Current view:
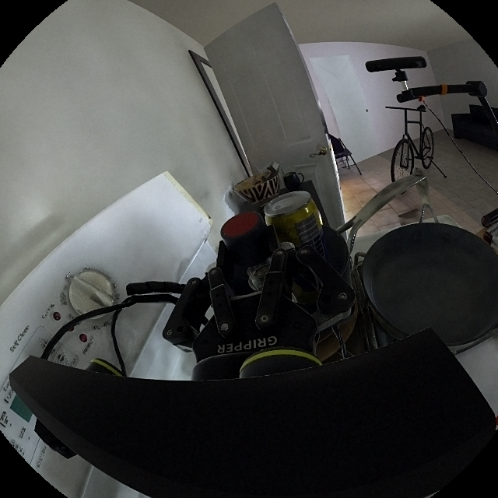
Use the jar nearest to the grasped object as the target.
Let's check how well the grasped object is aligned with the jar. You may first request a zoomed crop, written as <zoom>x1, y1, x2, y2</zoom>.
<zoom>210, 210, 320, 320</zoom>
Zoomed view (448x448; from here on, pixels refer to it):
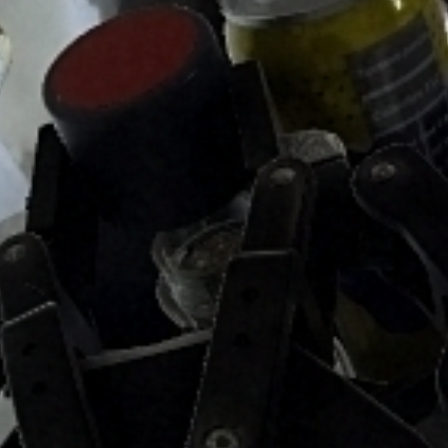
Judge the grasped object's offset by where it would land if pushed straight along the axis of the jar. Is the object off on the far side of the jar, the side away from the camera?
No
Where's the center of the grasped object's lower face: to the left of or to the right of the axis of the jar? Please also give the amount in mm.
left, 0.8 mm
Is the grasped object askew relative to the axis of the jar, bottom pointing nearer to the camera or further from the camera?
further
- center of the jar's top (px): [210, 232]
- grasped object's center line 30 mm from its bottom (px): [129, 69]
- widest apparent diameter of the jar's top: 129 px
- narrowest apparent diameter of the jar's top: 73 px
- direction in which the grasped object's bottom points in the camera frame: [0.35, 0.71, 0.61]
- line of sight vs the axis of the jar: 55°
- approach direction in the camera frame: [0.38, 0.79, 0.48]
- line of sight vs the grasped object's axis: 52°
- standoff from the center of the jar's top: 24.1 mm
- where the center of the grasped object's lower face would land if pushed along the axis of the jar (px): [210, 239]
